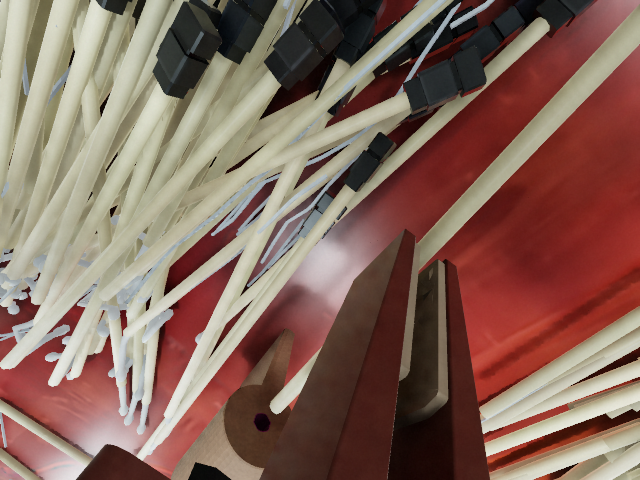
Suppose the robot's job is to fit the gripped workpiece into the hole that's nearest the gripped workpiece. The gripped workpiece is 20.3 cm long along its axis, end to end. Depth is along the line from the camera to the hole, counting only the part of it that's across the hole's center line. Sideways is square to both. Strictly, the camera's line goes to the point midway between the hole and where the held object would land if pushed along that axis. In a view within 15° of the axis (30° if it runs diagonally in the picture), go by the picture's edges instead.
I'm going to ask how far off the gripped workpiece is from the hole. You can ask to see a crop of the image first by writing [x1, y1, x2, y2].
[240, 340, 340, 440]
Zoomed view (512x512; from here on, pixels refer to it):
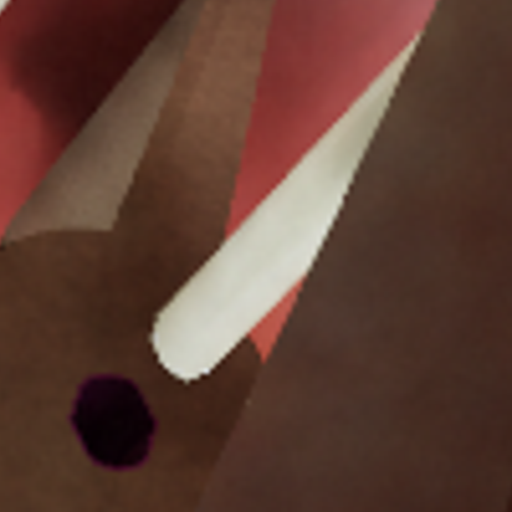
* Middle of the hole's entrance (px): (114, 421)
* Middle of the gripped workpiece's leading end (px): (183, 343)
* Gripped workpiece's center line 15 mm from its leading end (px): (297, 223)
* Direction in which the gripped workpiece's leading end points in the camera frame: [-0.56, 0.74, 0.38]
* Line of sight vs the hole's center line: 39°
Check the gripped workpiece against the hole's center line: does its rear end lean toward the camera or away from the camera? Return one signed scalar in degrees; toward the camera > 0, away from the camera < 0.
0
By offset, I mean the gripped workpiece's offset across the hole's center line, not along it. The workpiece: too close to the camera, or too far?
Too far
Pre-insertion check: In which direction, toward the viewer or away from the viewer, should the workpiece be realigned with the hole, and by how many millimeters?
Toward the viewer, 2.8 mm
